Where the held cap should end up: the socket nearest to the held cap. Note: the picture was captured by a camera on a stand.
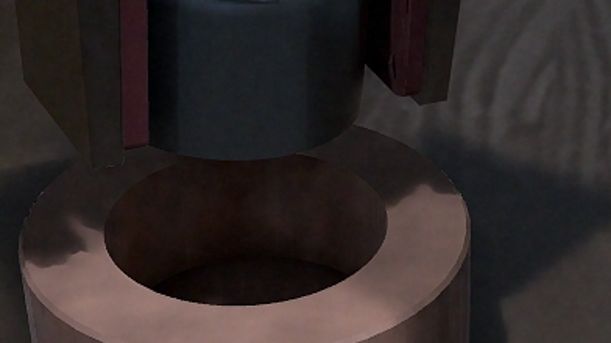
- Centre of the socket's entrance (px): [246, 223]
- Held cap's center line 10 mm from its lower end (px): [230, 14]
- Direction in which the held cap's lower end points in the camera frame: [-0.10, 0.81, 0.57]
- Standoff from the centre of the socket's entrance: 16 mm
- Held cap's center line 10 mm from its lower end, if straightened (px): [223, 14]
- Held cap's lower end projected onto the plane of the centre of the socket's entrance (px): [237, 205]

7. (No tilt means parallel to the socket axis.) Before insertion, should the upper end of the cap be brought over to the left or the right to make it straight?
left

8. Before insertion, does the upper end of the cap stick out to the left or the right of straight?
right

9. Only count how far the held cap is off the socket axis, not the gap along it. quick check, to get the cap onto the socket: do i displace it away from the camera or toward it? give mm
toward the camera, 4 mm

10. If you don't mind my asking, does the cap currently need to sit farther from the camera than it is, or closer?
closer

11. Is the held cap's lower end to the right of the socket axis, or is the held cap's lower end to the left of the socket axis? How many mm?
1 mm left

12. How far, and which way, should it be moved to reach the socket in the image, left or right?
1 mm right
